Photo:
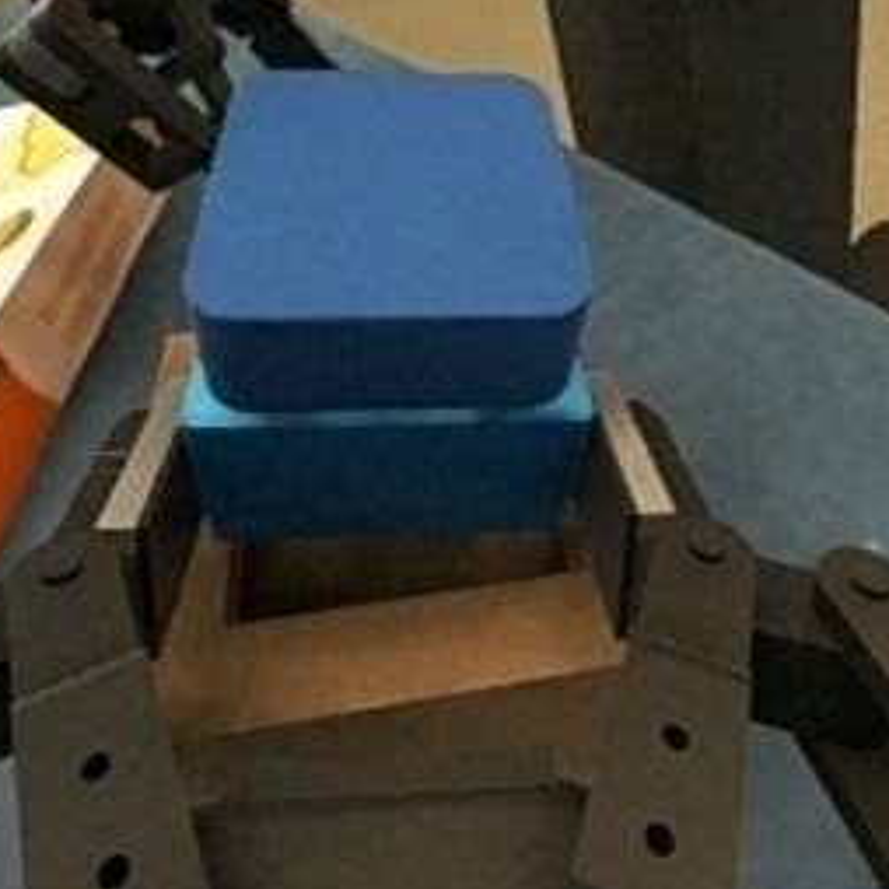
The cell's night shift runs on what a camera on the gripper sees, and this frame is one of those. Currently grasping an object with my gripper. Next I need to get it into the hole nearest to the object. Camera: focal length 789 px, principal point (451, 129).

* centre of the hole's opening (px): (398, 454)

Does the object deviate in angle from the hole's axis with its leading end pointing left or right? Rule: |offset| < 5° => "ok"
ok

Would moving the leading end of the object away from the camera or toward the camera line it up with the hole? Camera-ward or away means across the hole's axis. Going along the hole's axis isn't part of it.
toward

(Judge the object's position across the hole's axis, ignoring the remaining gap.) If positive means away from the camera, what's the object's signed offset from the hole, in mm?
+7 mm

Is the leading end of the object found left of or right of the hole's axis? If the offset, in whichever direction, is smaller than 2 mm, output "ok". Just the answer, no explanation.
ok

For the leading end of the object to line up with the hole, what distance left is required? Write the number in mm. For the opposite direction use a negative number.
-1

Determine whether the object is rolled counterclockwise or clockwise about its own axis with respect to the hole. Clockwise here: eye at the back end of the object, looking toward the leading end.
clockwise

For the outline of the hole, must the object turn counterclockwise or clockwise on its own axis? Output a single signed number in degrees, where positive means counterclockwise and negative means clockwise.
6
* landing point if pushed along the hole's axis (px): (392, 432)

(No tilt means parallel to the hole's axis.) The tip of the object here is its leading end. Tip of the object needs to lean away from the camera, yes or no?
No

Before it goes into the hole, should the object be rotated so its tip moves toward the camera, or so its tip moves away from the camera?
It should be rotated so its tip moves toward the camera.
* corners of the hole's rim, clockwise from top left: (247, 370), (512, 343), (602, 568), (222, 627)
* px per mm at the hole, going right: 4.8
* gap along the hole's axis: 13 mm
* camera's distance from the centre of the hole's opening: 18.0 cm
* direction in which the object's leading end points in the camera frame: [-0.05, 0.78, 0.62]
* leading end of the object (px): (391, 381)
